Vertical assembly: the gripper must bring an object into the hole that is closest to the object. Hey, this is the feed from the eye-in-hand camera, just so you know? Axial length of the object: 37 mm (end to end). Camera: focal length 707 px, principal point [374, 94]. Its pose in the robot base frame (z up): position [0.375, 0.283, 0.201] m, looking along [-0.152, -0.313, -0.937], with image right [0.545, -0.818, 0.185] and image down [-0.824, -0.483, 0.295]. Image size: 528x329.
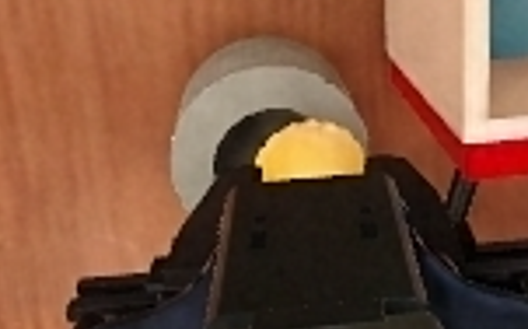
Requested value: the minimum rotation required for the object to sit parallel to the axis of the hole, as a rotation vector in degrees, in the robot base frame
[1, 5, 0]
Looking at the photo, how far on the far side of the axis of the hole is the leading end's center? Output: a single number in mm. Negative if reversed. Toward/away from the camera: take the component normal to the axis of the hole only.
2.8
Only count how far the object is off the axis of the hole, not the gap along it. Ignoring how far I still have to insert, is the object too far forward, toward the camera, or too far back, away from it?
It's too far back.
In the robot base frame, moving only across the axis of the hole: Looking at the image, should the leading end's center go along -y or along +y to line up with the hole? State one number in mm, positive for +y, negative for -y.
9.5
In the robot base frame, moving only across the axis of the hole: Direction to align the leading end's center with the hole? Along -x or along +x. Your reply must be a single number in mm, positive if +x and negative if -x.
-4.7
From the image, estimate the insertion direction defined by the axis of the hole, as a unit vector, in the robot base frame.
[0.00, 0.00, -1.00]
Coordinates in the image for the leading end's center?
[310, 167]
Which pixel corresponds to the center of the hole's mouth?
[272, 162]
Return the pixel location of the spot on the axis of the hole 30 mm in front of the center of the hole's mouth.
[278, 209]
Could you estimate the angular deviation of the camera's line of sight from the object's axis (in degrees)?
27
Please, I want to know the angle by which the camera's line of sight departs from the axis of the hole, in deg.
23
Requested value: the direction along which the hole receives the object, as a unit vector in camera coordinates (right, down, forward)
[-0.18, -0.30, 0.94]
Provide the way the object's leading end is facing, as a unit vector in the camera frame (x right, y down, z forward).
[-0.12, -0.37, 0.92]
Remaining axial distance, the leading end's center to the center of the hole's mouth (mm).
Hard to tell from this far: roughly 0 to 16 mm. A closer look would settle it.
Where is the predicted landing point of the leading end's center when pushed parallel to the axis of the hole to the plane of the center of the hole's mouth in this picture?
[309, 163]
